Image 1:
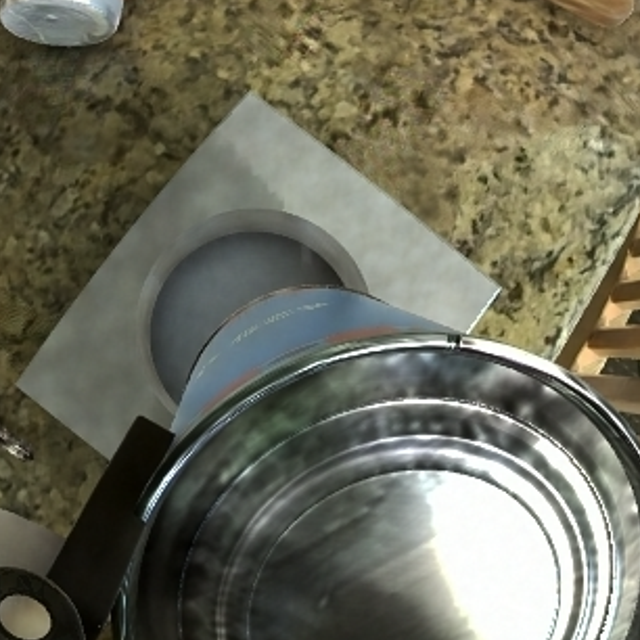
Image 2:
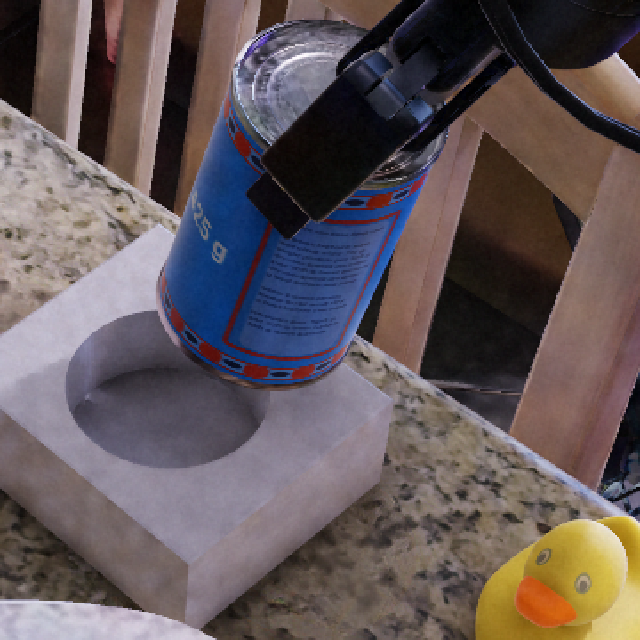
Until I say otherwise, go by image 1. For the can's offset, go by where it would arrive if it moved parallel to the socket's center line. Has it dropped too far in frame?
Yes
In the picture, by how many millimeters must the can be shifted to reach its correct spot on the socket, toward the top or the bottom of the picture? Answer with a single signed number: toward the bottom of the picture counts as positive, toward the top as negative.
-28.9 mm
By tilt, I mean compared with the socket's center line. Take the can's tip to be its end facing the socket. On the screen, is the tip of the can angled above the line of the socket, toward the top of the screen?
Yes
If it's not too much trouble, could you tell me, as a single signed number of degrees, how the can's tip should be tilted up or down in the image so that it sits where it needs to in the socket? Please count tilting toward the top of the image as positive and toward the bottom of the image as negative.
-11.0°
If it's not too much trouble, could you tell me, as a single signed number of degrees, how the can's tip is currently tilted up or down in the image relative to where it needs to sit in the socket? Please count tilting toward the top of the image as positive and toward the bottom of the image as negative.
+11.0°
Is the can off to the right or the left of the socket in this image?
The right
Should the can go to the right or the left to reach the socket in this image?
The left
